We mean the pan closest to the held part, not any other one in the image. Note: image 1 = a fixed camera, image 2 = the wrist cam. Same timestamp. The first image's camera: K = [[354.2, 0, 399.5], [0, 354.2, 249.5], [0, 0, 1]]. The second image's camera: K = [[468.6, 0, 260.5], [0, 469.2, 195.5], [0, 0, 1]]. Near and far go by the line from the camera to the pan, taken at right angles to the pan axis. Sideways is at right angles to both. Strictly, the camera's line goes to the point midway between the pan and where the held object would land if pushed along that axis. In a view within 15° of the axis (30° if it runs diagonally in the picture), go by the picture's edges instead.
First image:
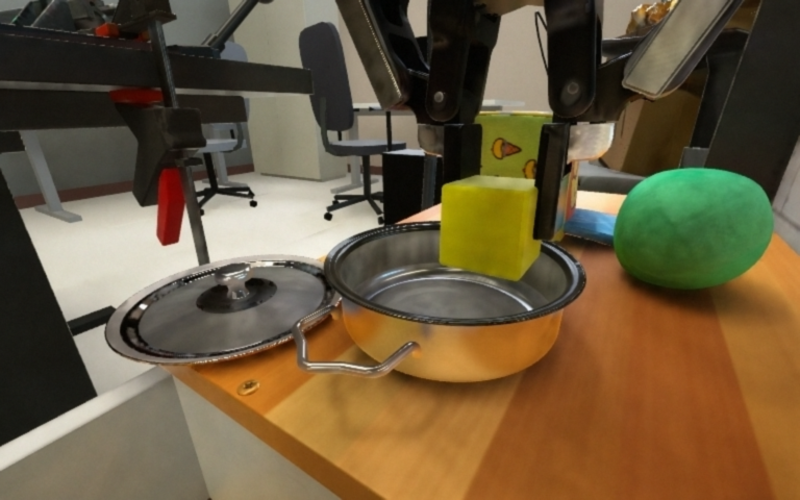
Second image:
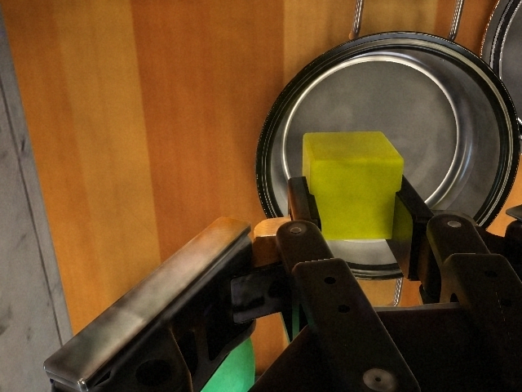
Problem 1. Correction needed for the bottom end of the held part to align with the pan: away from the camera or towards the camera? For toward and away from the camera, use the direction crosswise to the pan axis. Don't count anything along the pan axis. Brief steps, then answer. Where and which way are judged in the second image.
The second image: leading end at (340,168), pan at (386,169)
The first image: leading end at (490,261), pan at (448,255)
Let g be the gap along the axis, d the offset away from the second image's camera, and s the offset to the right in the second image
s ≈ -14.5 mm
In the second image it looks -9.8 mm out along the axis: 0.42 g + 0.91 d + 0.09 s = -9.8
In the first image it looks -1.3 mm out along the axis: 0.93 g + 0.37 d - 0.03 s = -1.3
Solving: g = 2.3 mm, d = -10.4 mm
Answer: Away
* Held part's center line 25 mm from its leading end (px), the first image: (495,194)
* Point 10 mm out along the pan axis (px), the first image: (449,232)
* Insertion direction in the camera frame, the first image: [0.01, 0.93, 0.36]
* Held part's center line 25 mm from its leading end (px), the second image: (352,196)
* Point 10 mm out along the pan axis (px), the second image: (392,179)
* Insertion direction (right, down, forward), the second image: [0.01, -0.40, 0.92]
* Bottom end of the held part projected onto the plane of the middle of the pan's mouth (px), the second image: (339,166)
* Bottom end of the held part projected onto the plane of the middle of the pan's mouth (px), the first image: (489,266)

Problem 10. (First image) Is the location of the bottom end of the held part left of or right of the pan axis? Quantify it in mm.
Right, 16.0 mm

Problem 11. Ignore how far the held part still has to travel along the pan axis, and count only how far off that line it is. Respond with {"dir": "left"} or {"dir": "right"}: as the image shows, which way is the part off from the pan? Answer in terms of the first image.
{"dir": "right"}
